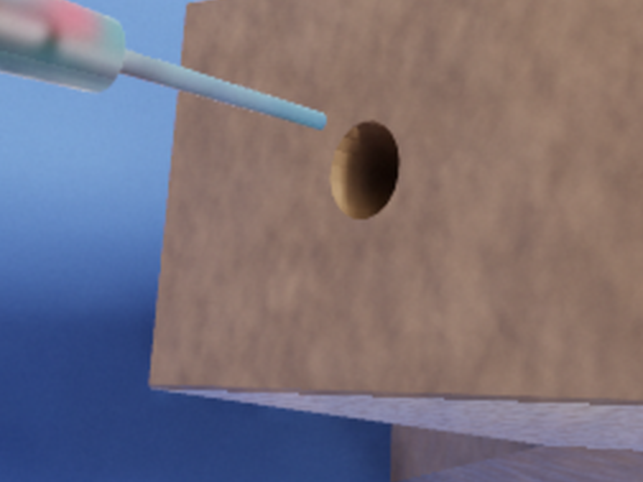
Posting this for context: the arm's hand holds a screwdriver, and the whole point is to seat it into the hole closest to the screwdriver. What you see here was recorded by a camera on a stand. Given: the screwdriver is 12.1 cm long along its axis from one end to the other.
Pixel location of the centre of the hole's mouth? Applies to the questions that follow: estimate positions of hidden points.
x=365, y=170
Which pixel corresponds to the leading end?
x=320, y=121
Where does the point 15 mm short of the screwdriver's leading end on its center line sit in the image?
x=154, y=71
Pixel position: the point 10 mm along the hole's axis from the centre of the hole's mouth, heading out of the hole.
x=262, y=142
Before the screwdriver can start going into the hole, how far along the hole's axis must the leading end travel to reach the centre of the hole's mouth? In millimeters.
7 mm
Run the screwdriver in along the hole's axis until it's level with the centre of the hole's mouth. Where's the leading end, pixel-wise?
x=388, y=140
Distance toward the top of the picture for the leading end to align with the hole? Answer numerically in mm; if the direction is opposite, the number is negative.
-2
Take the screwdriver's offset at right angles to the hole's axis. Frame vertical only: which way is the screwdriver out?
Toward the top
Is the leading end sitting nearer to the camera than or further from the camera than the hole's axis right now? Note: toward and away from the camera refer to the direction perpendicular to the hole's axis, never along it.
Nearer
